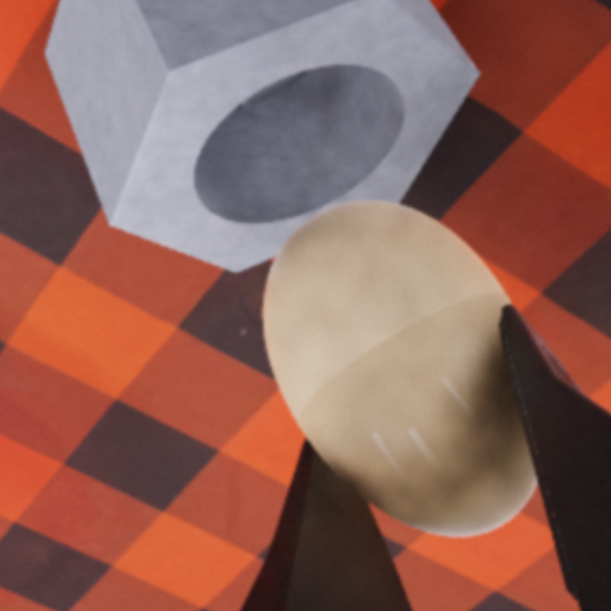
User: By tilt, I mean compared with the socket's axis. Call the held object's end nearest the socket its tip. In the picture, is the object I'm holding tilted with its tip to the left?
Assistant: Yes

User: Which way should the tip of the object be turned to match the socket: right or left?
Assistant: Right

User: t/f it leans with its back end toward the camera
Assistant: false

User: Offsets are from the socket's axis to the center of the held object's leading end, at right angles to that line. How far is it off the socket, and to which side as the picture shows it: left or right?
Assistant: 4 mm to the left

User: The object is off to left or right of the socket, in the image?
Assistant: Left
